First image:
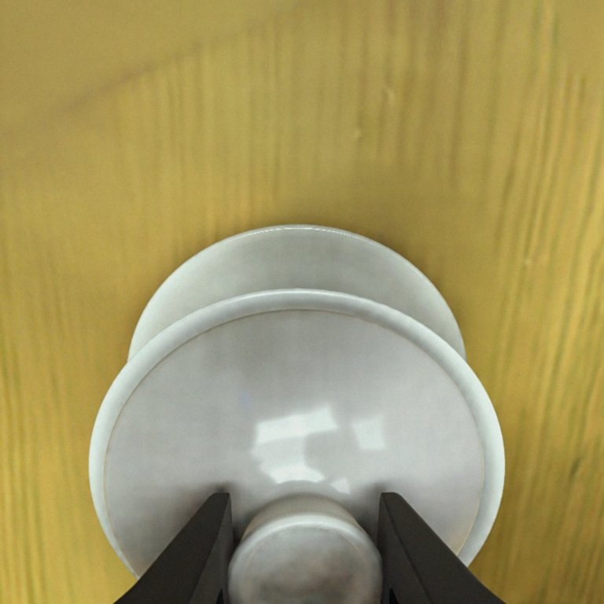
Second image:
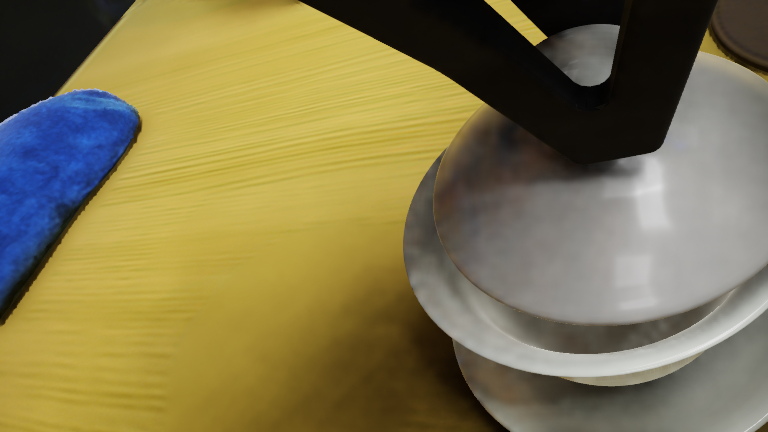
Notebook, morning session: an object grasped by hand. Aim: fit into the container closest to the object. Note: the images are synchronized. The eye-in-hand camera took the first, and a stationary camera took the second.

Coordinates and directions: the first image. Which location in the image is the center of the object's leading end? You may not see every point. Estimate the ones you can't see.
(296, 484)
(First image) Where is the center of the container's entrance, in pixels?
(296, 484)
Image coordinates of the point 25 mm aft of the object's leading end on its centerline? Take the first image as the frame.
(304, 571)
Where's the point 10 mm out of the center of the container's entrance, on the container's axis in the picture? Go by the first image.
(296, 514)
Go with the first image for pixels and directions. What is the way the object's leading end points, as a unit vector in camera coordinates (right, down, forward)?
[-0.06, -0.31, 0.95]
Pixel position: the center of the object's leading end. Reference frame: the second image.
(599, 170)
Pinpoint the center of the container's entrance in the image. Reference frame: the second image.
(579, 195)
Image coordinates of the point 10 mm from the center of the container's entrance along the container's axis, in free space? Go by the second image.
(571, 166)
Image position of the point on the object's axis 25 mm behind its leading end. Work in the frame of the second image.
(581, 83)
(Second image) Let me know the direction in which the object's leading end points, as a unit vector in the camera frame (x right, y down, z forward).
[0.40, 0.58, 0.71]
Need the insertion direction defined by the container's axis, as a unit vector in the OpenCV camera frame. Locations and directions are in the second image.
[0.41, 0.62, 0.66]
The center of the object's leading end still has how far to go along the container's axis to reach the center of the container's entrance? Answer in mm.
8 mm
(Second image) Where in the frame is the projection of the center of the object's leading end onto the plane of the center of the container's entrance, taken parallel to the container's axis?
(604, 193)
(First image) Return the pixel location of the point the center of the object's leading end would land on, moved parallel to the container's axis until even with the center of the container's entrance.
(296, 462)
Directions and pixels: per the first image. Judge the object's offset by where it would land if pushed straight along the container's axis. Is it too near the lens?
Yes
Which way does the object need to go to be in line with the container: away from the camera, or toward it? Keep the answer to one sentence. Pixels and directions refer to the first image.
It needs to go away from the camera.
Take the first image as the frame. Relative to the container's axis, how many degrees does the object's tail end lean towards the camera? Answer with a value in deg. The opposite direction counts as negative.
2
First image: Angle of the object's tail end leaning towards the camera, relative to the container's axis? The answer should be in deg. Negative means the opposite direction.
2
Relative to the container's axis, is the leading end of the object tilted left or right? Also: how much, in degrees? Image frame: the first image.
left, 3°
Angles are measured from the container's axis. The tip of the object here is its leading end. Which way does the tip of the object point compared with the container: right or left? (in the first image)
Left
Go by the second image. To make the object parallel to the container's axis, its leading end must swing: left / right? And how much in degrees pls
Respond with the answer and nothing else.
right, 1°
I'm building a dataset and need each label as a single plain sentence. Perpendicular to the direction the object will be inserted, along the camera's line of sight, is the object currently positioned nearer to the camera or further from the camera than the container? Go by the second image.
It is positioned nearer to the camera.
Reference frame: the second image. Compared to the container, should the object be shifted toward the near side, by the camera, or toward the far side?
Toward the far side, 1 mm.
